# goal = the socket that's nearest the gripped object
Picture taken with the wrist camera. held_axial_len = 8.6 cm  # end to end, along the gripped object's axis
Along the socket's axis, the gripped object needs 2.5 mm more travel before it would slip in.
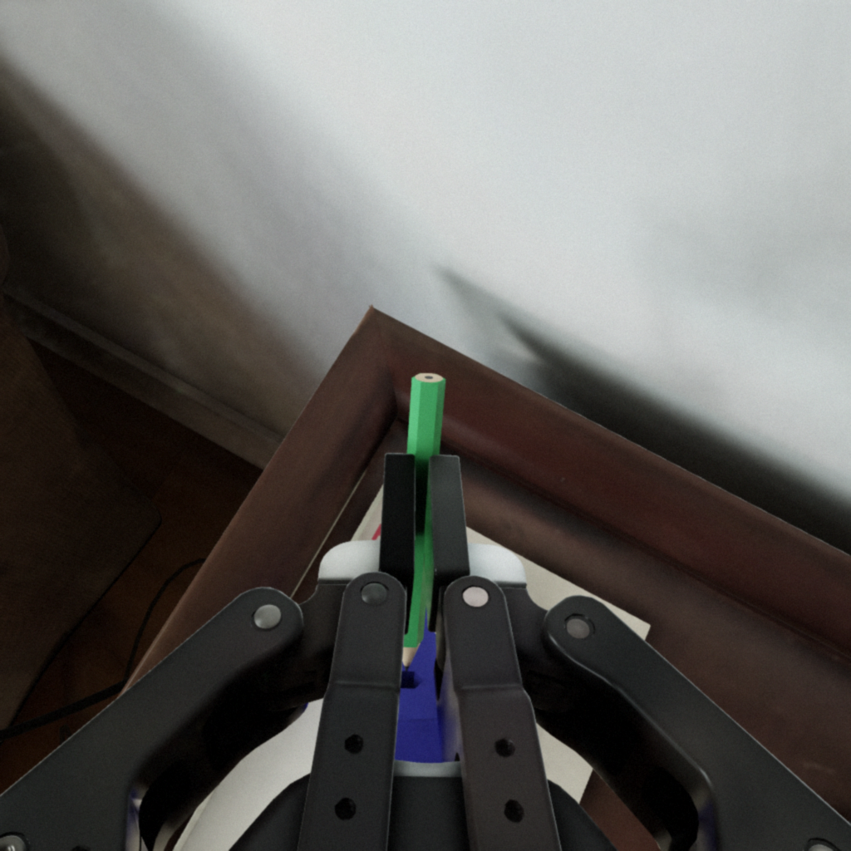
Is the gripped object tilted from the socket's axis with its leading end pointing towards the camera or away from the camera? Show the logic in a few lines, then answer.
If it were straight, the gripped object would be seen about 56° from end-on
It's seen about 48° from end-on
Its rear end leans 56 - 48 = 8° towards the camera, so its leading end points away from the camera
So: away
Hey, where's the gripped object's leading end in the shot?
(406, 671)
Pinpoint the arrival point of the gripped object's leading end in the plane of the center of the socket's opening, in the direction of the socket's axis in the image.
(405, 679)
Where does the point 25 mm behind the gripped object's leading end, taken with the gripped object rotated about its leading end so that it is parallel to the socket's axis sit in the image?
(412, 590)
